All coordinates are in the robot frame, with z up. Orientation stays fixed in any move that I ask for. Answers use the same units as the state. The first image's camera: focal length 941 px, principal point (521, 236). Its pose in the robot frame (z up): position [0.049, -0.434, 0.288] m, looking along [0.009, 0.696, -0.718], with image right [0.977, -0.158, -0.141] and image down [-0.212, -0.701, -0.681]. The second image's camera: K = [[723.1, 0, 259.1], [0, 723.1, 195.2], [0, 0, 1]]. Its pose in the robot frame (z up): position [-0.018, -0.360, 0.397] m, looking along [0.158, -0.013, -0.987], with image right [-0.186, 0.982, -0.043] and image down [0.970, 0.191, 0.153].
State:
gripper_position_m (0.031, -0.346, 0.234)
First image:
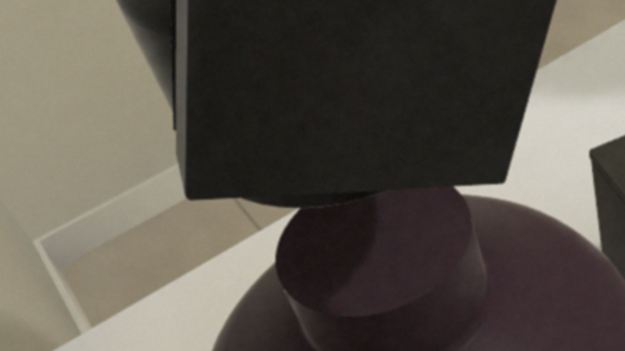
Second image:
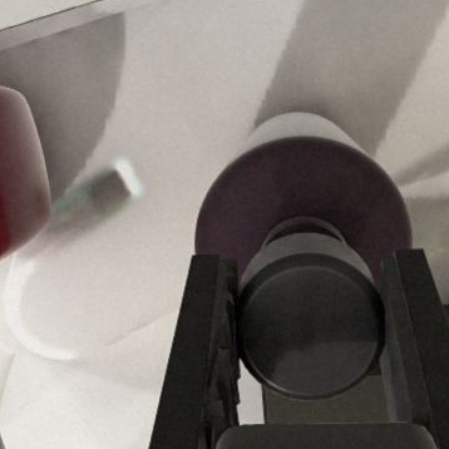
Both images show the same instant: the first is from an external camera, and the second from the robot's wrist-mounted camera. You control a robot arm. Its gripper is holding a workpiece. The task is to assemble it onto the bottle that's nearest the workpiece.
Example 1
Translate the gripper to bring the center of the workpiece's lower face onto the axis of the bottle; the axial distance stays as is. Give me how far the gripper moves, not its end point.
(-0.002, 0.000, 0.000)
